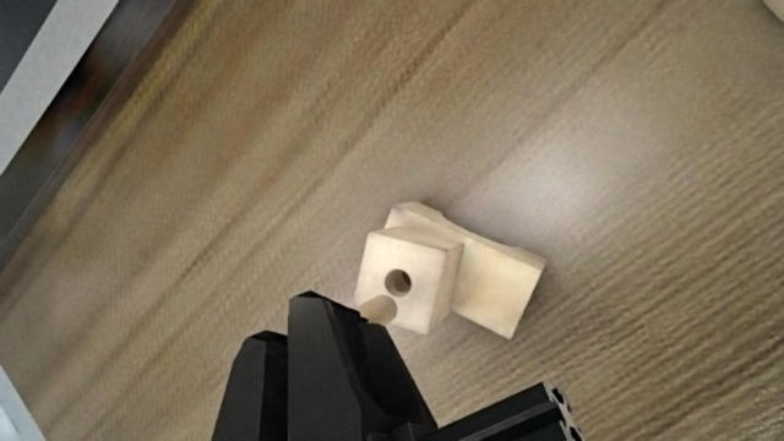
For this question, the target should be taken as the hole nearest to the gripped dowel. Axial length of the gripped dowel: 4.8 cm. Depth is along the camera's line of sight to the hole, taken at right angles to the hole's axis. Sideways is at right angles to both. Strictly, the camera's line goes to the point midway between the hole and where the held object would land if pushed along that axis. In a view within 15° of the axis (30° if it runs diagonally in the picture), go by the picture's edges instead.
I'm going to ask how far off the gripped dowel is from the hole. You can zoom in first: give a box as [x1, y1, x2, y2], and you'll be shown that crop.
[340, 250, 470, 380]
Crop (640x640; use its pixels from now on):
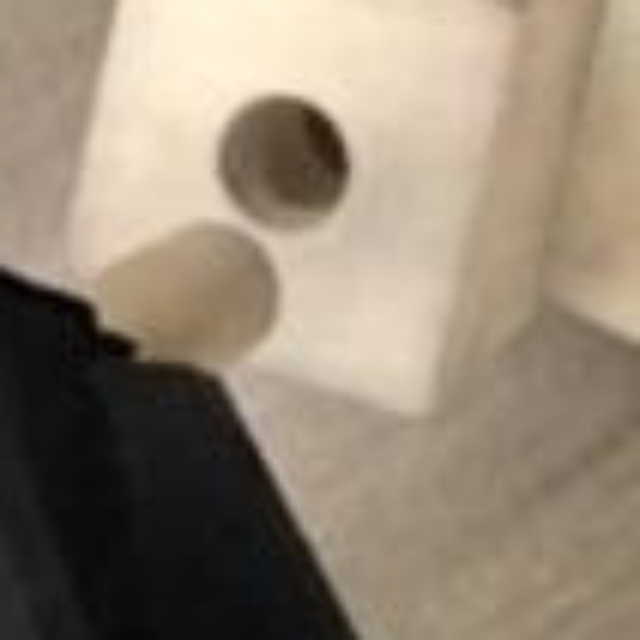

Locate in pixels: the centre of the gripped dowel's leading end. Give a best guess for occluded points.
(215, 289)

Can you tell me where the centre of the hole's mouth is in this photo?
(281, 164)

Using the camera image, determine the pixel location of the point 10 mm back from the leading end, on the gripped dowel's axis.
(154, 326)

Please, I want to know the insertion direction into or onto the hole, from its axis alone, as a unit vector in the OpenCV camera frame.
[0.35, -0.07, 0.93]

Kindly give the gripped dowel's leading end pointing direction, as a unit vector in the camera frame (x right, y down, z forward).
[0.36, -0.07, 0.93]

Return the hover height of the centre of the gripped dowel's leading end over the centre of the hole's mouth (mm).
15.0

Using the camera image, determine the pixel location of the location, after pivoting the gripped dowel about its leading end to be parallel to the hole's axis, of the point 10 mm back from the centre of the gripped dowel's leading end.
(155, 326)
